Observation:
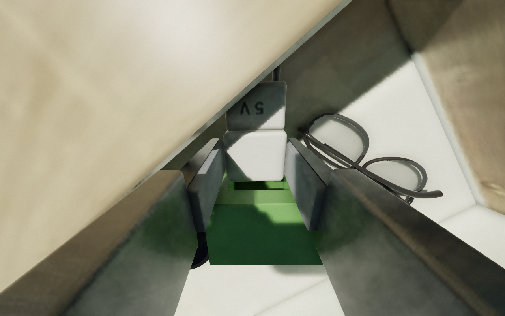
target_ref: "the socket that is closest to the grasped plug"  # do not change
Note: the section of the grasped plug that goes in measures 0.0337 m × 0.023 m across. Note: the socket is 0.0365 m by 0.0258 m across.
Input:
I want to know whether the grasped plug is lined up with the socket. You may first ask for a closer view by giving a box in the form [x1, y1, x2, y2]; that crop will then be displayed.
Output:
[140, 30, 320, 210]
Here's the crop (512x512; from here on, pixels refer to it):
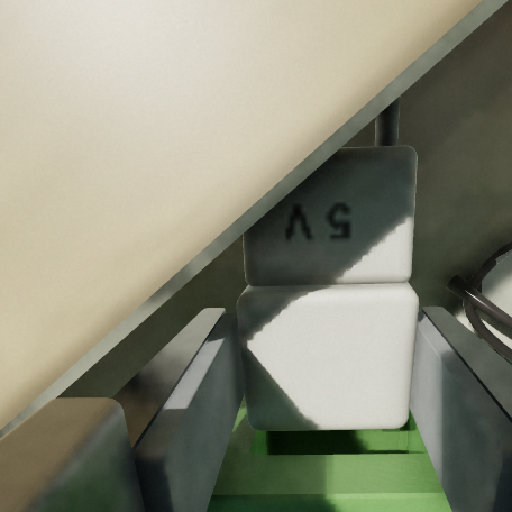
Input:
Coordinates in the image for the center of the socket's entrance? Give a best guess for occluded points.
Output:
(338, 425)
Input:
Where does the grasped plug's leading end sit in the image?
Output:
(328, 405)
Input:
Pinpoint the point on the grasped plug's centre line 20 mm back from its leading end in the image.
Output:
(326, 322)
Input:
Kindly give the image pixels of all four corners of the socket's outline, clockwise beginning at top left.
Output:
(265, 403), (409, 402), (434, 453), (247, 455)
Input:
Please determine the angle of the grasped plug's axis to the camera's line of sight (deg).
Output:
60
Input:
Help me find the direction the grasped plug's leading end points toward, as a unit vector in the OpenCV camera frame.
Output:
[0.03, 0.91, 0.41]
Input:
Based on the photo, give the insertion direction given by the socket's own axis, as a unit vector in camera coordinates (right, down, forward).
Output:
[0.02, 0.95, 0.30]
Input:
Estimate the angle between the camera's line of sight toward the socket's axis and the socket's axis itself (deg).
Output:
64
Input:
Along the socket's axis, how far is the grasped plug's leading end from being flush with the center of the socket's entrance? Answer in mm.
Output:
4 mm
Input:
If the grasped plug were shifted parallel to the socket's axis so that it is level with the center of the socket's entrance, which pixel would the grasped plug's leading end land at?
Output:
(328, 419)
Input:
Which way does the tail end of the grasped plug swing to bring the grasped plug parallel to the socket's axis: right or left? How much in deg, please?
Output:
0°
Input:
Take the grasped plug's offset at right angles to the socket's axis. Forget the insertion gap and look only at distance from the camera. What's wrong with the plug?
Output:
Too far from the camera.
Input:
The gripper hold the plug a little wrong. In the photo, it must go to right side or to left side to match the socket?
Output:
Right side
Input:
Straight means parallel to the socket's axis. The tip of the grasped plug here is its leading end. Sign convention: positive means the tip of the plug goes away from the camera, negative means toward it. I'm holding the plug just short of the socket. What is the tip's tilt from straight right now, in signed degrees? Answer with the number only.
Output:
7
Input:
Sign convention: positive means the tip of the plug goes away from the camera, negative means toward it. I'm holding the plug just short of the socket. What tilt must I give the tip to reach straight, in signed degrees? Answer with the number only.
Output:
-7
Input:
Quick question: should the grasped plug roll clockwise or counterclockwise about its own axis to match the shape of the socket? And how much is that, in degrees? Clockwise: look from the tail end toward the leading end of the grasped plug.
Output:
1° counterclockwise
